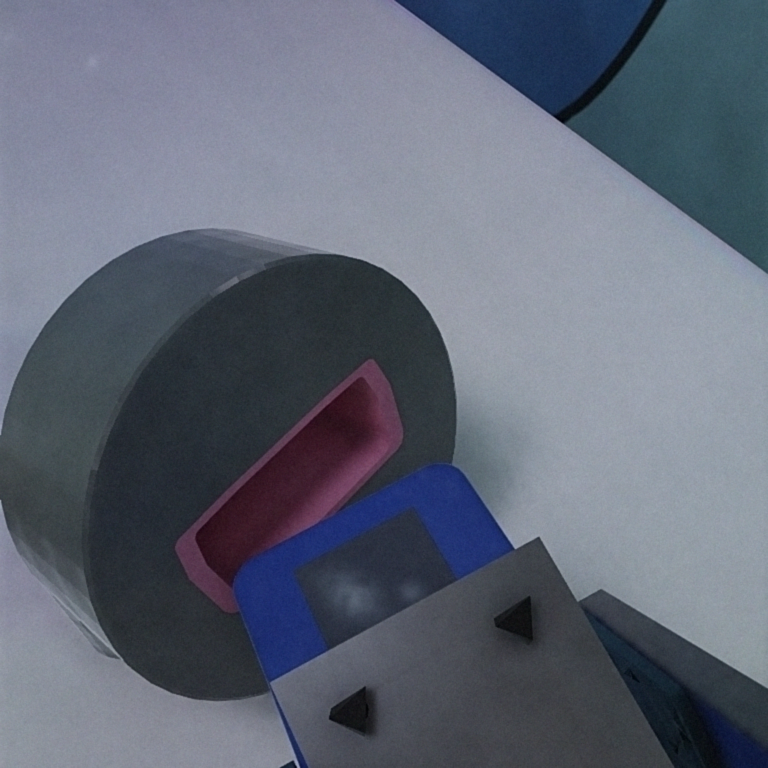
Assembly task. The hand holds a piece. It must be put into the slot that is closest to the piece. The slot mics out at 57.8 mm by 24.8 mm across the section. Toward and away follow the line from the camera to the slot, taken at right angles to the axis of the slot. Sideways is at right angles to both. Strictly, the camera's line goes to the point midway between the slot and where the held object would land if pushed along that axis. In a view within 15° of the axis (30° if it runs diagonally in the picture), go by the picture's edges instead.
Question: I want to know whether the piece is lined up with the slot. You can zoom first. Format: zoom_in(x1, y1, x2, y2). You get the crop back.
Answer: zoom_in(90, 300, 520, 730)
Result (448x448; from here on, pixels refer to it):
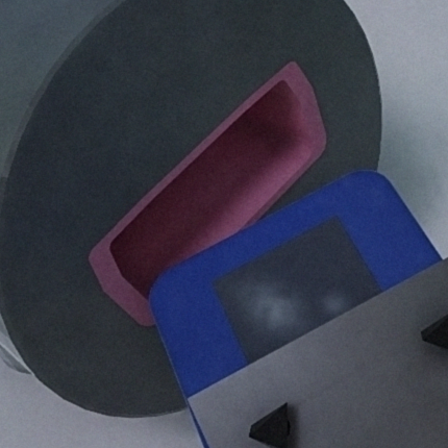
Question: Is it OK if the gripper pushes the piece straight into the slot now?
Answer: Not yet. Swing the piece's back end 26.8 degrees toward the top of the picture, pivoting on its leading end. Shift the piece 4 mm toward the top of the picture and 2 mm toward the viewer. Then slide it straight in.
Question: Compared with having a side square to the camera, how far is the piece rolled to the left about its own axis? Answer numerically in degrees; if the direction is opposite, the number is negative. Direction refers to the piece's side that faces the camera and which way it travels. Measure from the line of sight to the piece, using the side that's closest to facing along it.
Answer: -0.6
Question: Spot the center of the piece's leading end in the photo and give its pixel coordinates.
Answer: (270, 242)
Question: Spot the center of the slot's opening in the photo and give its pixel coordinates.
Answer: (220, 192)
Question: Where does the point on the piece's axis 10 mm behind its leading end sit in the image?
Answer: (289, 277)
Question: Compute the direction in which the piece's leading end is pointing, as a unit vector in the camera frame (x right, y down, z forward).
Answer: [-0.41, -0.62, 0.67]
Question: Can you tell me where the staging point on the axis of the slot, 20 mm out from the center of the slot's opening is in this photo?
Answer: (279, 223)
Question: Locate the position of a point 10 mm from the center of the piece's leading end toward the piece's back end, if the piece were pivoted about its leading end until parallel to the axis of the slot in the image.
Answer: (302, 259)
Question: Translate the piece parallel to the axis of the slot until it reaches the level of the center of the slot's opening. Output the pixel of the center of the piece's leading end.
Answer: (217, 213)
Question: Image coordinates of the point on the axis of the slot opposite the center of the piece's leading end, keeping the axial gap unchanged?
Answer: (274, 220)
